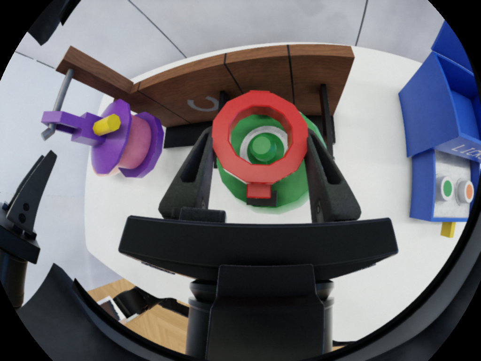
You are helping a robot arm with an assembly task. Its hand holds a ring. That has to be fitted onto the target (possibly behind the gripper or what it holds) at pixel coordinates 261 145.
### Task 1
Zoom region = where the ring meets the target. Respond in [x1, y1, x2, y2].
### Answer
[180, 70, 350, 240]
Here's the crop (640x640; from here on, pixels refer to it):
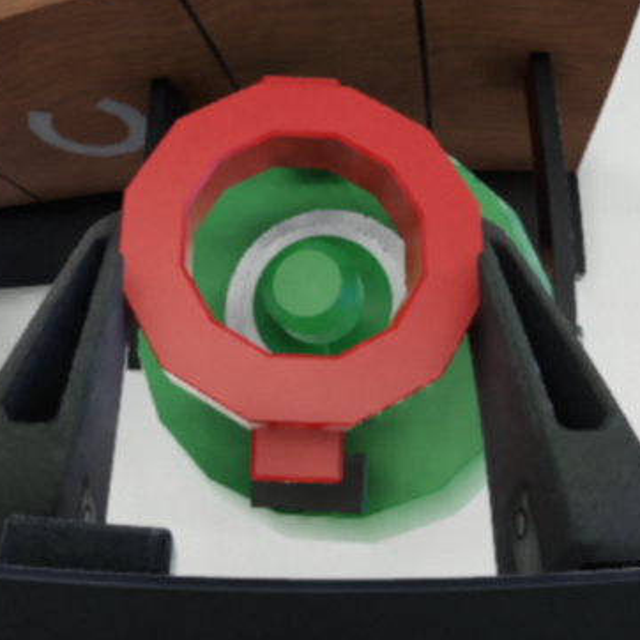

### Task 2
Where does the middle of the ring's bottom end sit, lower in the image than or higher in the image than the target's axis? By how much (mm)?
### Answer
higher, 0.6 mm

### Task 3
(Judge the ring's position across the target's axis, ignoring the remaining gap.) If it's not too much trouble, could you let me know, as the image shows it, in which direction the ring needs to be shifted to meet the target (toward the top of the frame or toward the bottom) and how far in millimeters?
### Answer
Toward the bottom of the frame, 0.6 mm

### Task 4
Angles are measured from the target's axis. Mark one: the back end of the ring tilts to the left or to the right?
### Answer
right

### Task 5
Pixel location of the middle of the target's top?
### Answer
[307, 282]

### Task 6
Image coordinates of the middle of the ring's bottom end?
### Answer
[299, 264]

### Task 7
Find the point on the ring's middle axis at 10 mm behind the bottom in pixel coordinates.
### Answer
[303, 245]

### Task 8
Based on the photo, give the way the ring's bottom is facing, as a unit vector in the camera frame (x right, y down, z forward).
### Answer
[0.04, 0.11, 0.99]

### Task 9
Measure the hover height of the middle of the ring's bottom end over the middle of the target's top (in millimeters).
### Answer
10.3 mm

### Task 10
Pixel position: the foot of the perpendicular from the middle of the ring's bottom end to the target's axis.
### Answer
[296, 267]

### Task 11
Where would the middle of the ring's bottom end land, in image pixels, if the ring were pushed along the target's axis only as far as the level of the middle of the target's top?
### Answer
[309, 279]
